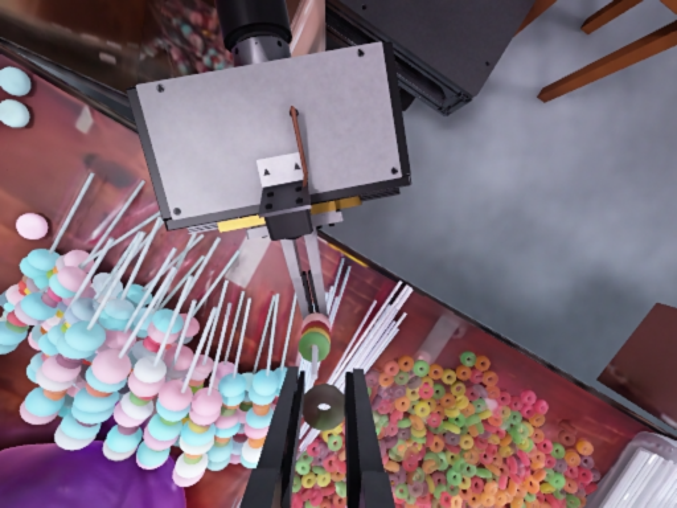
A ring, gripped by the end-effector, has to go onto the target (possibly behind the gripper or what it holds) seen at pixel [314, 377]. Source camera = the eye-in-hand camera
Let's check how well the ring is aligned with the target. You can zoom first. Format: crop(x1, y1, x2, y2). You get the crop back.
crop(270, 320, 410, 460)
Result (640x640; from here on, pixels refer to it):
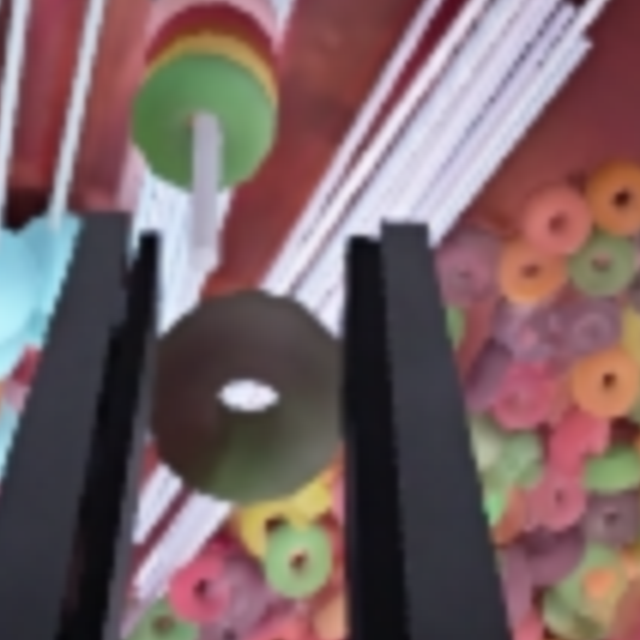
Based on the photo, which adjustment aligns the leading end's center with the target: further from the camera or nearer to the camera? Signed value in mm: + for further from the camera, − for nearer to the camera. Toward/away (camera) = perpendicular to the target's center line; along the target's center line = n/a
2.6
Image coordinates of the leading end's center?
(249,368)
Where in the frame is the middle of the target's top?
(203,261)
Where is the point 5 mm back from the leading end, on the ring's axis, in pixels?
(248,404)
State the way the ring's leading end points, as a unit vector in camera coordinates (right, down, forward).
[-0.01, -0.18, 0.98]
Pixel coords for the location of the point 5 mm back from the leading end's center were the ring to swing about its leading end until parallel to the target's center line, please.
(251,403)
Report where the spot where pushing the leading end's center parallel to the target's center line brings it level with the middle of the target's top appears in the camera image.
(244,236)
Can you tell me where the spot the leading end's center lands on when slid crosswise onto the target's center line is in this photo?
(202,396)
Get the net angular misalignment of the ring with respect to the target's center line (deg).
3 degrees
